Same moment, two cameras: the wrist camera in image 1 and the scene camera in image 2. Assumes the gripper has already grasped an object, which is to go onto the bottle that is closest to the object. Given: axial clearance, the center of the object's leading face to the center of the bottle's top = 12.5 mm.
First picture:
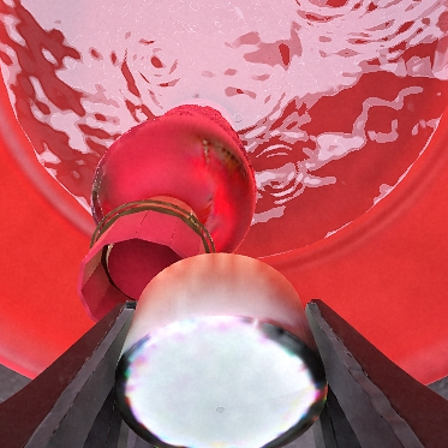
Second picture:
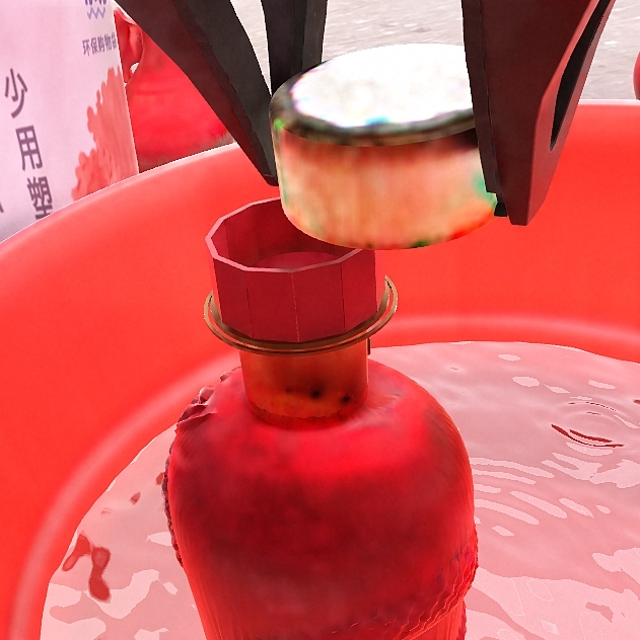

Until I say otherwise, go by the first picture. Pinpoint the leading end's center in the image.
(219, 321)

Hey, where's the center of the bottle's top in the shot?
(140, 292)

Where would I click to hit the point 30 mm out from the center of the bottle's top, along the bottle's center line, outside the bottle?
(109, 372)

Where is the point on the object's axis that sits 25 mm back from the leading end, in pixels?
(219, 411)

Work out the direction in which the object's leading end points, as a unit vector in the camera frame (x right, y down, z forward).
[0.00, -0.40, 0.92]

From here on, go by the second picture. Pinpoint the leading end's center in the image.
(393, 191)

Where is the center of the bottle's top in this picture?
(291, 229)

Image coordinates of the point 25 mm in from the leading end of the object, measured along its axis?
(390, 75)

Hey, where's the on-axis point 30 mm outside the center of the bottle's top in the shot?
(280, 103)

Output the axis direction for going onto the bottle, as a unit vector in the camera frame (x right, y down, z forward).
[0.18, 0.84, 0.51]

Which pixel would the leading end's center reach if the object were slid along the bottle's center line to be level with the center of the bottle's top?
(395, 245)

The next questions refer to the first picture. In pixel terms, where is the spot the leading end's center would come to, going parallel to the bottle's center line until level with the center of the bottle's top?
(220, 293)

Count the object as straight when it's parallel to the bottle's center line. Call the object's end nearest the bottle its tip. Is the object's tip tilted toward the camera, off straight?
Yes.

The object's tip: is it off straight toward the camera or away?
Toward, by 4°.

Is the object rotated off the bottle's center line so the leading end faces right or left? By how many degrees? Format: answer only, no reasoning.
left, 3 deg

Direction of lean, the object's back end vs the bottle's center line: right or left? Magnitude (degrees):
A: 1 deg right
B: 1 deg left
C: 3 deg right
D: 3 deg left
C

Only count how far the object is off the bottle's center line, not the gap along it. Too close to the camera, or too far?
Too close.

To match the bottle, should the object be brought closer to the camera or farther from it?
Farther

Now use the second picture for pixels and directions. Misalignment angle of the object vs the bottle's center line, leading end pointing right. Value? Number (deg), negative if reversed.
+1

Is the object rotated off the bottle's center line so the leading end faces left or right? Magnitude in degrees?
right, 1 deg
